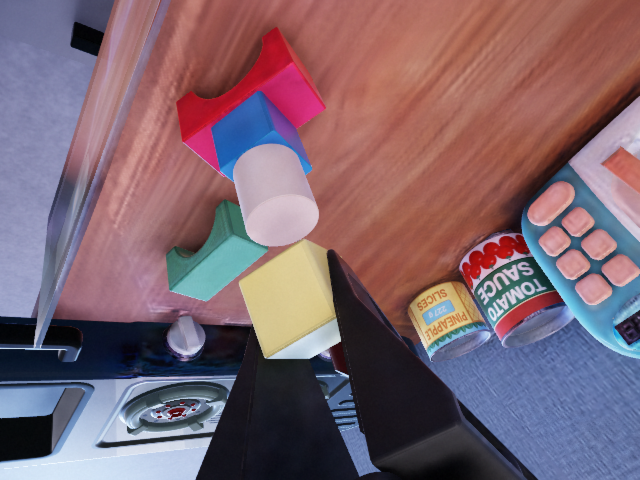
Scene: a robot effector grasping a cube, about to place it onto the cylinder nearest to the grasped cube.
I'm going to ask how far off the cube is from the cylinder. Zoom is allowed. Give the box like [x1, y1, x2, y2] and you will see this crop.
[180, 150, 420, 390]
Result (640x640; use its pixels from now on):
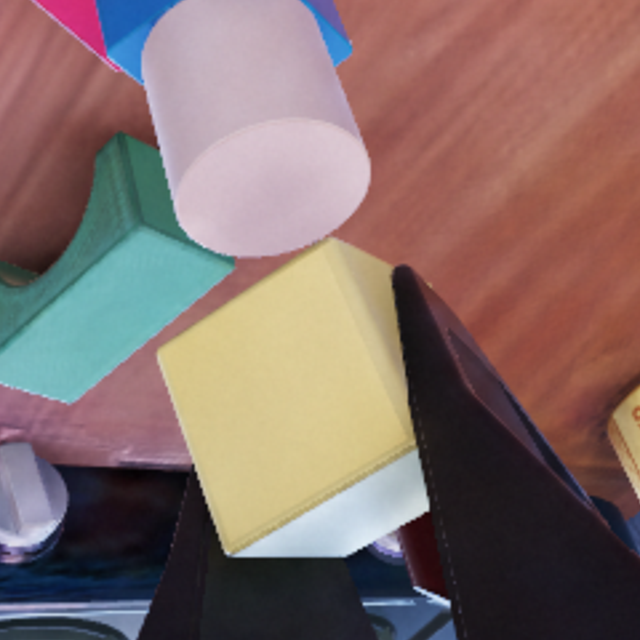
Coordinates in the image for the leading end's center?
(299, 313)
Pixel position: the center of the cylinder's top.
(275, 193)
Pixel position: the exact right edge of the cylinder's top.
(371, 163)
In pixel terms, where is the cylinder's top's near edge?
(255, 126)
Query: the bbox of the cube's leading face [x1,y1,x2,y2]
[148, 230, 434, 380]
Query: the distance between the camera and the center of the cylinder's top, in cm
17.4 cm
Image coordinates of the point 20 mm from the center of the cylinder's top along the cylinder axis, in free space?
(309, 303)
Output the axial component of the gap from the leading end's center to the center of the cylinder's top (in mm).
20
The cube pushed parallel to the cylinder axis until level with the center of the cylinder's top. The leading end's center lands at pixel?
(266, 205)
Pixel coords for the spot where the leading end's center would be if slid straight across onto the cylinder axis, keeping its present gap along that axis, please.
(309, 301)
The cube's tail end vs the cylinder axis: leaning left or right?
right
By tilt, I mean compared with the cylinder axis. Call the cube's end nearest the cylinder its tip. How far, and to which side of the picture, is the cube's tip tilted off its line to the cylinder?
5° to the left
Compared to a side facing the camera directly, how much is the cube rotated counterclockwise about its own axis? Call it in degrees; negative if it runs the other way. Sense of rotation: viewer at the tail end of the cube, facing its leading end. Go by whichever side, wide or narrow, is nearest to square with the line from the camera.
23
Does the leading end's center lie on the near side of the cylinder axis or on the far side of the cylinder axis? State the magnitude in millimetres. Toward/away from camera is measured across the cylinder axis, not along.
2 mm to the far side
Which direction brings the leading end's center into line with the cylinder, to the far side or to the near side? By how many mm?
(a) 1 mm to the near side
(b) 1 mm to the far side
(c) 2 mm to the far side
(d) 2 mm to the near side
d
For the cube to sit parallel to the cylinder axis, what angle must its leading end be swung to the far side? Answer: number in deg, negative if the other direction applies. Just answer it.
11
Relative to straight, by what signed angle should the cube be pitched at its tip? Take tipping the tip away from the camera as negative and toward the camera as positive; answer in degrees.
-11°
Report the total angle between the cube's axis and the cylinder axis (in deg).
13
